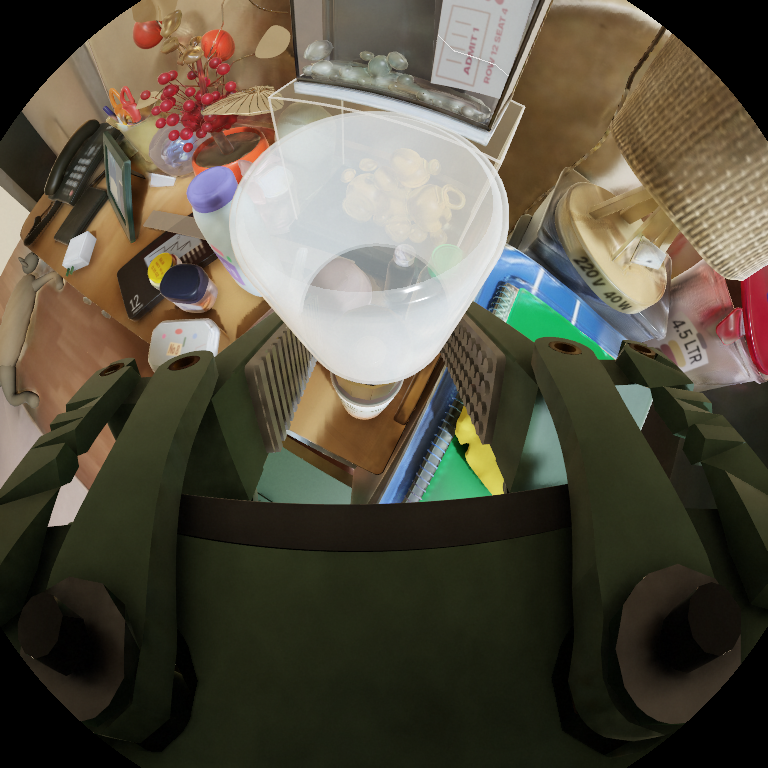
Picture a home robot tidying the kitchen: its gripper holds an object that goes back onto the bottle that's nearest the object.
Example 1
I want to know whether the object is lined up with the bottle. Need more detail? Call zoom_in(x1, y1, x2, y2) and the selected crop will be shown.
zoom_in(230, 80, 640, 490)
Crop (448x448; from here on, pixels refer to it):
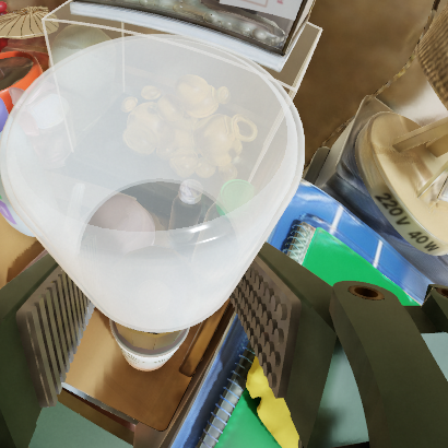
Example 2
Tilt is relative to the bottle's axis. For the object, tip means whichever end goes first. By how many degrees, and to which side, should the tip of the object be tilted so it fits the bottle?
4° to the left
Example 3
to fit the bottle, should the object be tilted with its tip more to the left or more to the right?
left
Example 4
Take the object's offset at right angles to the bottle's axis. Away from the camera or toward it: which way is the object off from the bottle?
toward
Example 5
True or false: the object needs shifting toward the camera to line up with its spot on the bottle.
False
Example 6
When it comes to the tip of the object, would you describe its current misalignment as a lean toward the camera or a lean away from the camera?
Away
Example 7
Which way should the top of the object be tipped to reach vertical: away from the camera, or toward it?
away
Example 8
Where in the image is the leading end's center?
(158, 249)
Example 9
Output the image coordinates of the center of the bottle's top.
(153, 289)
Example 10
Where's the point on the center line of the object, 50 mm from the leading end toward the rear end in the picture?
(150, 126)
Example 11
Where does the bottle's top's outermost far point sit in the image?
(159, 246)
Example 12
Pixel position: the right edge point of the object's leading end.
(242, 259)
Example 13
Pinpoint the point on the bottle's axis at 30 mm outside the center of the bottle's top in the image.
(157, 264)
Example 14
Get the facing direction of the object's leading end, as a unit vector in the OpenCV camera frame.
[0.00, 0.14, 0.99]
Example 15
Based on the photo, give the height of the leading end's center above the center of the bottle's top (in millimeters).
50.4 mm
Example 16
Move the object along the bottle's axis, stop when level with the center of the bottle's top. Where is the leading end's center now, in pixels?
(152, 297)
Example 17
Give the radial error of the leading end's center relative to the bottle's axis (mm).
3.5 mm
